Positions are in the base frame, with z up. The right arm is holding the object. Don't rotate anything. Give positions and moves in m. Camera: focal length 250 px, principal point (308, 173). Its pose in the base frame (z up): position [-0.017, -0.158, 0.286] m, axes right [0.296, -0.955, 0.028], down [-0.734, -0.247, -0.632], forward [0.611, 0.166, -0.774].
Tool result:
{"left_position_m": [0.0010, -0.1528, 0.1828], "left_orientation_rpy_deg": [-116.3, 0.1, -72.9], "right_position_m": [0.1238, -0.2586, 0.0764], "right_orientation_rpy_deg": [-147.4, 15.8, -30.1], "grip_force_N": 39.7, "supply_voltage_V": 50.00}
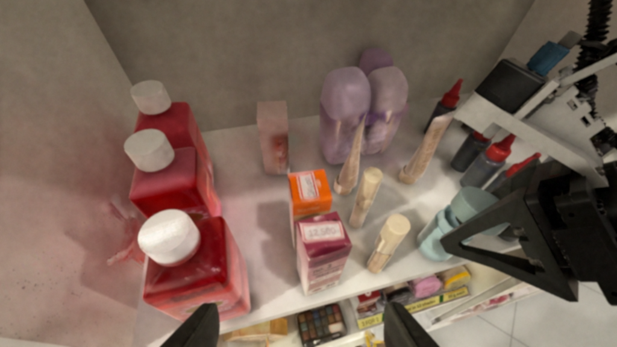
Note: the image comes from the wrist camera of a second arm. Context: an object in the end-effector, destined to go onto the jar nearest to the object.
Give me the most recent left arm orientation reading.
[-116.3, 0.1, -72.9]
